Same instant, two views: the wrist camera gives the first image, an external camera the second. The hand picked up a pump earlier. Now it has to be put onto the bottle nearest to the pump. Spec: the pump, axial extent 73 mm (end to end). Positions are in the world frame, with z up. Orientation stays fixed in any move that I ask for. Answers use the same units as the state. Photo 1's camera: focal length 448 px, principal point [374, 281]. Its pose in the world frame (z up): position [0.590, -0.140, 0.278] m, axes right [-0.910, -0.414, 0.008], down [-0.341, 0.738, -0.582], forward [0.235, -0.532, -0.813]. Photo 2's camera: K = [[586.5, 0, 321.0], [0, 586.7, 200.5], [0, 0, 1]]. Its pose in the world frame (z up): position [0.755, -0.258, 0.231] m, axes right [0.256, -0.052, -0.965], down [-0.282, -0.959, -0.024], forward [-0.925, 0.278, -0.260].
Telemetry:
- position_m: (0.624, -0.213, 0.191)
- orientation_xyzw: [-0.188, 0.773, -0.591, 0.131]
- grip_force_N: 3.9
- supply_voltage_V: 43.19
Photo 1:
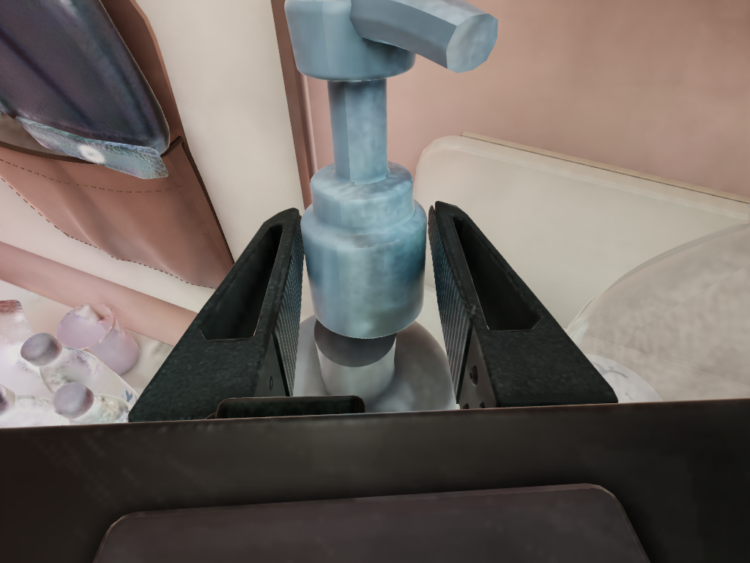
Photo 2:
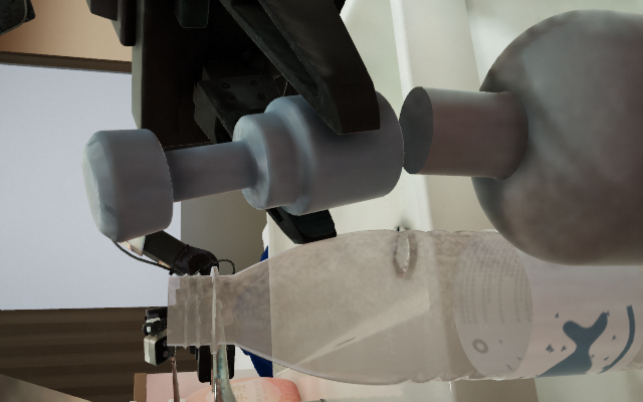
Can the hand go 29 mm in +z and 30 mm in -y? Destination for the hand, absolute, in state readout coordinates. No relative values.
(0.624, -0.243, 0.220)
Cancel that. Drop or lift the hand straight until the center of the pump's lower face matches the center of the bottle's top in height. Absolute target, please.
(0.624, -0.213, 0.179)
